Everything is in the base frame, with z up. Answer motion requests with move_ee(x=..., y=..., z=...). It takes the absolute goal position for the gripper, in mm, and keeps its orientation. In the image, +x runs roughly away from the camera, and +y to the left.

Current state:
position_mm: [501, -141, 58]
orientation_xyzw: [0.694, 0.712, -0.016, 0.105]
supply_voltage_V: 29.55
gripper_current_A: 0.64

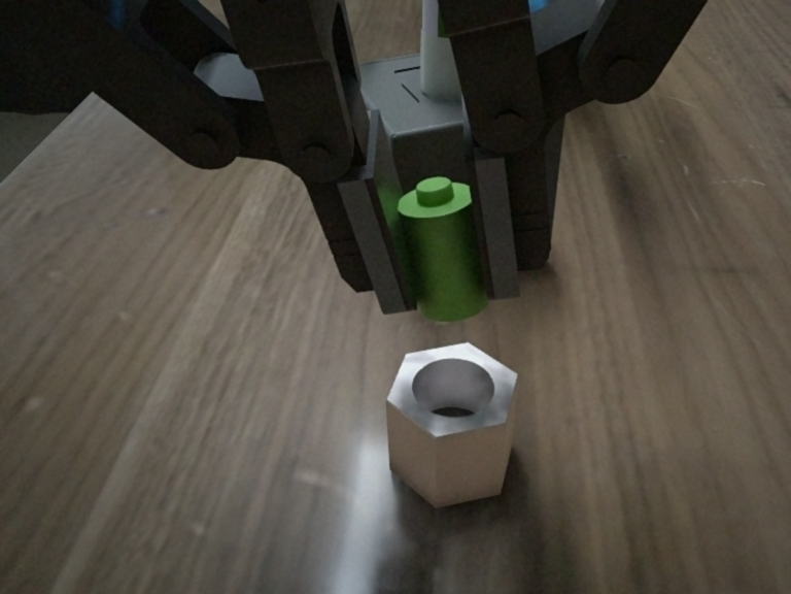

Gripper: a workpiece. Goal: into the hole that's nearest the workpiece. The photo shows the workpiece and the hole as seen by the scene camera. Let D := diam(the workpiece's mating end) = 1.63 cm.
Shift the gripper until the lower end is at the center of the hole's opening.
move_ee(x=496, y=-141, z=37)
